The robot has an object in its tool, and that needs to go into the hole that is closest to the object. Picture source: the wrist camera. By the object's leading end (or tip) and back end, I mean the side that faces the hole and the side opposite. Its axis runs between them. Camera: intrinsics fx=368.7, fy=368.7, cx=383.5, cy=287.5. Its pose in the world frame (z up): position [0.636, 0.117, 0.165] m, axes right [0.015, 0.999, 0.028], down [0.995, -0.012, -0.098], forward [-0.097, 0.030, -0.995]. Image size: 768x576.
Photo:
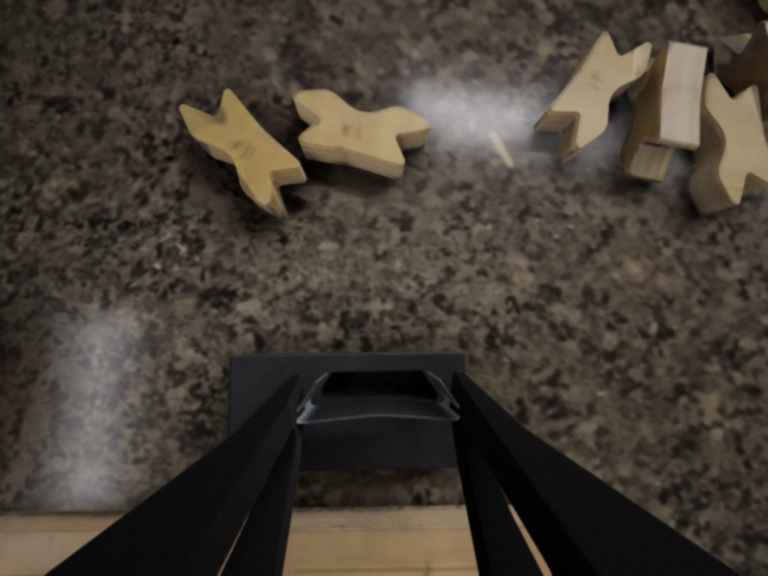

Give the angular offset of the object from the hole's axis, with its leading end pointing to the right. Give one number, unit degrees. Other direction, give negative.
0
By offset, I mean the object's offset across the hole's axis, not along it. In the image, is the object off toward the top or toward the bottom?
Top
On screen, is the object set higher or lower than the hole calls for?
higher
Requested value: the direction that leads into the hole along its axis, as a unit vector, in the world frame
[0.00, 0.00, -1.00]
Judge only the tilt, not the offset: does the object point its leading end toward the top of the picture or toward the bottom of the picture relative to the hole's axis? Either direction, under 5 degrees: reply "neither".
neither
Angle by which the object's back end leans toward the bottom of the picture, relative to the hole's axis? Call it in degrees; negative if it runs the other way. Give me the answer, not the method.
-1
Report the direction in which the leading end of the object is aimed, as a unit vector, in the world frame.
[0.03, 0.00, -1.00]
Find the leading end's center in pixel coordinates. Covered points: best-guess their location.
(377, 389)
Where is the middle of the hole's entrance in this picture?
(377, 386)
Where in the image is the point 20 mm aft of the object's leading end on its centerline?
(378, 399)
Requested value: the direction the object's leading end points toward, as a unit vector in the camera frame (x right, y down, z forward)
[-0.03, 0.12, 0.99]
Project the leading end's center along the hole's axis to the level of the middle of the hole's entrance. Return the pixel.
(377, 380)
